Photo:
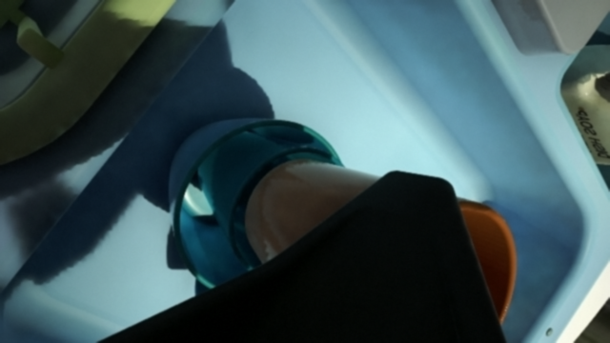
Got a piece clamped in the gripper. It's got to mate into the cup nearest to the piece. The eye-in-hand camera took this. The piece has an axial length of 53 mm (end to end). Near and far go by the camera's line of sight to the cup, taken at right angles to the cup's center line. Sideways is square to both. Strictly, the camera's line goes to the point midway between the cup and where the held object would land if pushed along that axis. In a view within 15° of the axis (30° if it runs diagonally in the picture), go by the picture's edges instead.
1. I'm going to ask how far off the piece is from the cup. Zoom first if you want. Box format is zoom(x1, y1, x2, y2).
zoom(180, 103, 420, 343)
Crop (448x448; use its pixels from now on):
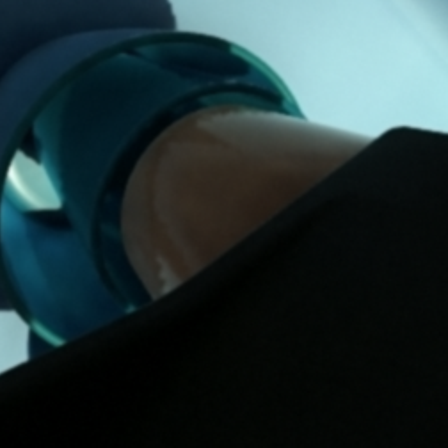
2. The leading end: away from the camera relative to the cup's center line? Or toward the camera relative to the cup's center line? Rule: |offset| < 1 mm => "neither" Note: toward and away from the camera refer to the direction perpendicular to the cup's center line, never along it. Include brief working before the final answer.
Leading end at (214, 202), cup at (219, 213)
Gap along the axis ≈ 3.9 mm
Pushed straight in, it lands at (202, 193)
Its miss has a component of 25.1 px toward the camera
Scale that way ≈ 5.39 px/mm
Offset = 25.1 / 5.39 = 4.7 mm
Final answer: Toward
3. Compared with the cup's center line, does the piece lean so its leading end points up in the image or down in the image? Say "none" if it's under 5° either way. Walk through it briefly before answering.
Leading end at (214, 202)
10 mm back along its center line: (249, 227)
If it were straight, that would be at (247, 228)
The difference has a component of 1.8 px up in the image
At about 7.35 px/mm, that's 1.8 / 7.35 = 0.2 mm
Its tail end leans asin(0.2 / 10) = 1° that way, so its leading end points down in the image
Final answer: none
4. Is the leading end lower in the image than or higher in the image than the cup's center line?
Higher
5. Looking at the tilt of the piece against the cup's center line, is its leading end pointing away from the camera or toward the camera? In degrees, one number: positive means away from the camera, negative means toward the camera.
-1
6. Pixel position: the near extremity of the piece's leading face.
(143, 146)
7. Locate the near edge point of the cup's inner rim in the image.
(132, 145)
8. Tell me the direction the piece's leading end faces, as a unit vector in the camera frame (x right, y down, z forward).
[-0.50, -0.26, 0.83]
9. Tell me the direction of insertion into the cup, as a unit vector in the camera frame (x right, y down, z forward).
[-0.47, -0.27, 0.84]
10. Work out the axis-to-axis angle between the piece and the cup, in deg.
2°
